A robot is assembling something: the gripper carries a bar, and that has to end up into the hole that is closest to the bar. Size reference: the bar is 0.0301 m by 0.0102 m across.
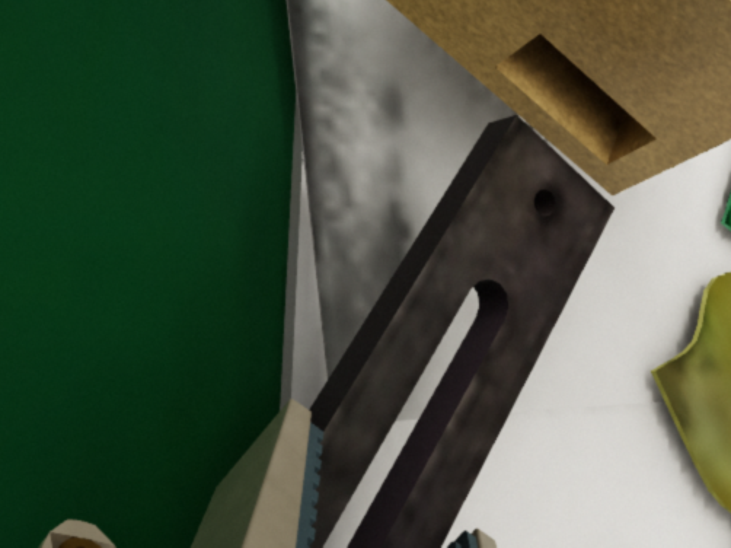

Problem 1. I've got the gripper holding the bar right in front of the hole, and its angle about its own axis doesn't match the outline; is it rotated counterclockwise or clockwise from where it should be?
It's rotated 5° clockwise from where it should be.
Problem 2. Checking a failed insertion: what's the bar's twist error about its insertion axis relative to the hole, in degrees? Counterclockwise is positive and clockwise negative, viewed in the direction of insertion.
-5°
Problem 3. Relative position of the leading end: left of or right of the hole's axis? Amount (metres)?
0.0004 m right
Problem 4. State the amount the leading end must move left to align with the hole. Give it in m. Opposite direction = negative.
0.0004
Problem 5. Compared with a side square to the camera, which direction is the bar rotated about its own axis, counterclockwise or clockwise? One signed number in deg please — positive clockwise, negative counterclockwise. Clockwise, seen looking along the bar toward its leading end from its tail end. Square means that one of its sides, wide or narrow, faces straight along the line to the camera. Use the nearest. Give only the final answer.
28
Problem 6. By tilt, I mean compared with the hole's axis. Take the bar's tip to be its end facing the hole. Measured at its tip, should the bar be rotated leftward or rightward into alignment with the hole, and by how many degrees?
Leftward, 7°
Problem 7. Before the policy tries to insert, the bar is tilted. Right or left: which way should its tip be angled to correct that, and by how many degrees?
Left, 7 degrees
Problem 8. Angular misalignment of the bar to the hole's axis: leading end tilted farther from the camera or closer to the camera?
closer
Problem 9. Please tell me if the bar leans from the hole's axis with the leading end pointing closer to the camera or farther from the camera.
closer
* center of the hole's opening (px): (575, 102)
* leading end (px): (551, 165)
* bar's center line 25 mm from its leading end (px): (495, 264)
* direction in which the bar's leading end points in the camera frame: [0.49, -0.75, 0.43]
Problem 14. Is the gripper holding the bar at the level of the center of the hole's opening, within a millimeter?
no
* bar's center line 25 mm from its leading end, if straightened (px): (514, 258)
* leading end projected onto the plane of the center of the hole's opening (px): (577, 103)
